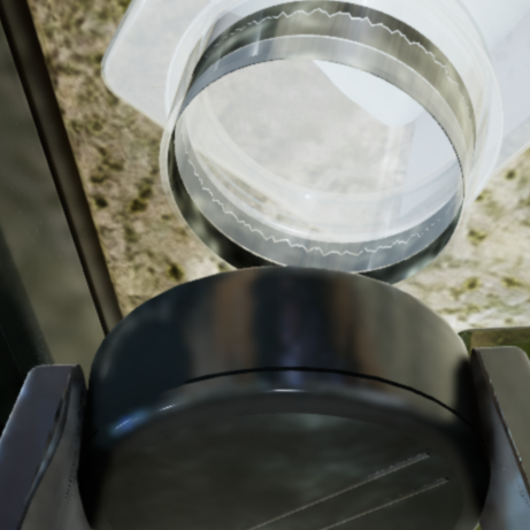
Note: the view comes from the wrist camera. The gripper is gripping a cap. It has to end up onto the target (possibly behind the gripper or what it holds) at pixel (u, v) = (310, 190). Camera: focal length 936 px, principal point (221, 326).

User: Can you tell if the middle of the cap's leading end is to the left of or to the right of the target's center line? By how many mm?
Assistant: Right, 3.2 mm

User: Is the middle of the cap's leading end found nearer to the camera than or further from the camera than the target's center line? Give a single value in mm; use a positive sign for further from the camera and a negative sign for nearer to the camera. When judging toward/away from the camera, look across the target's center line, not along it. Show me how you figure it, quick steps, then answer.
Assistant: Leading end at (279, 393), target at (310, 190)
Gap along the axis ≈ 29.1 mm
Pushed straight on, it lands at (313, 256)
Its miss has a component of 62.9 px further from the camera
Scale that way ≈ 4.64 px/mm
Offset = 62.9 / 4.64 = 13.6 mm
Final answer: 13.6

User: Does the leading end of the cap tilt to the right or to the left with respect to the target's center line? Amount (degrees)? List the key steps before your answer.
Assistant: Leading end at (279, 393)
10 mm back along its center line: (280, 452)
If it were straight, that would be at (264, 449)
The difference has a component of 16.1 px to the right
At about 7.26 px/mm, that's 16.1 / 7.26 = 2.2 mm
Its rear end leans asin(2.2 / 10) = 13° that way, so its leading end points to the left
Final answer: Left, 13°

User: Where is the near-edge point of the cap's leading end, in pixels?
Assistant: (315, 263)

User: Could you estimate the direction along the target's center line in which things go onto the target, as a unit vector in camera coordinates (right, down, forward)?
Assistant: [0.24, -0.73, 0.64]

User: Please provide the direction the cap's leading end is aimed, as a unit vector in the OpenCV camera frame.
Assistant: [0.02, -0.77, 0.64]
